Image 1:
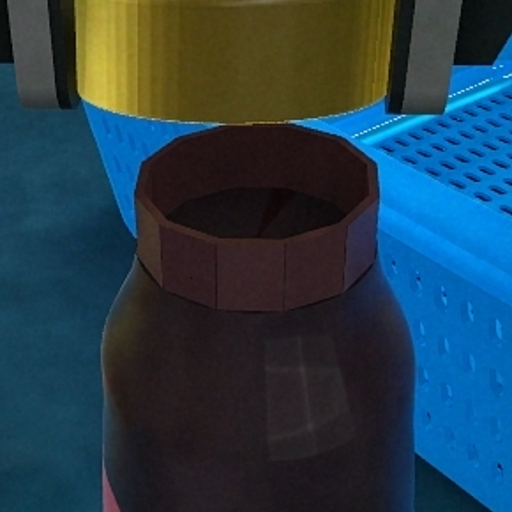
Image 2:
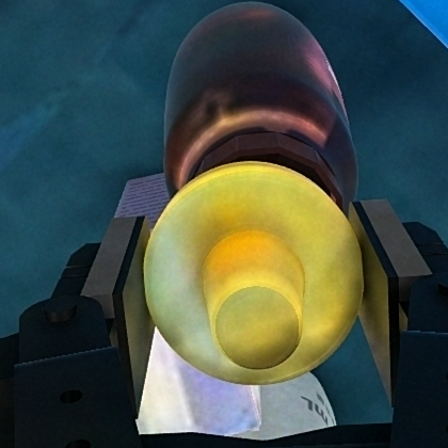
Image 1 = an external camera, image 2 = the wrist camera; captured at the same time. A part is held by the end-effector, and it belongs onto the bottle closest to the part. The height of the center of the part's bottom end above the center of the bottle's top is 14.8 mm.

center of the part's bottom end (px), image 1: x=229, y=88
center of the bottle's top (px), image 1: x=256, y=178
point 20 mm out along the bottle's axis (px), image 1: x=257, y=44
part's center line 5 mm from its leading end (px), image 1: x=230, y=49
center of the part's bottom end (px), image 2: x=251, y=261
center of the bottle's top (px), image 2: x=265, y=221
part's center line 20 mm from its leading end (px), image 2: x=253, y=286
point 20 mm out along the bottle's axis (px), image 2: x=268, y=263
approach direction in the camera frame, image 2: [0.07, -0.30, 0.95]
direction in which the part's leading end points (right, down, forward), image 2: [0.08, -0.06, 1.00]
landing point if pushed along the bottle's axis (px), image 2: x=249, y=231
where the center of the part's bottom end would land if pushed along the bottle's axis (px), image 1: x=230, y=185
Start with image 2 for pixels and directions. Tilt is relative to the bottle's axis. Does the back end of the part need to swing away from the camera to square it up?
Yes
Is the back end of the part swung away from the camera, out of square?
No
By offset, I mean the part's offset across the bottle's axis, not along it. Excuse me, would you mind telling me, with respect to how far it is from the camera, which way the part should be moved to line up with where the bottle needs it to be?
Nearer the camera
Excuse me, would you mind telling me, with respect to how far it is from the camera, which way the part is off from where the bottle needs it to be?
Too far from the camera
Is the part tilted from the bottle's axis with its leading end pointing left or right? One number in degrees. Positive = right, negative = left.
-1
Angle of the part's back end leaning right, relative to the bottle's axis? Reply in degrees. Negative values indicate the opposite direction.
+1
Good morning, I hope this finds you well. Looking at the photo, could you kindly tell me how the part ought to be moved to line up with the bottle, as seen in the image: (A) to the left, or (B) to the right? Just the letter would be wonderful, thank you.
B
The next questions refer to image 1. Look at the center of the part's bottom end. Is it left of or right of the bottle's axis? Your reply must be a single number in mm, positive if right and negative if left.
-3.5
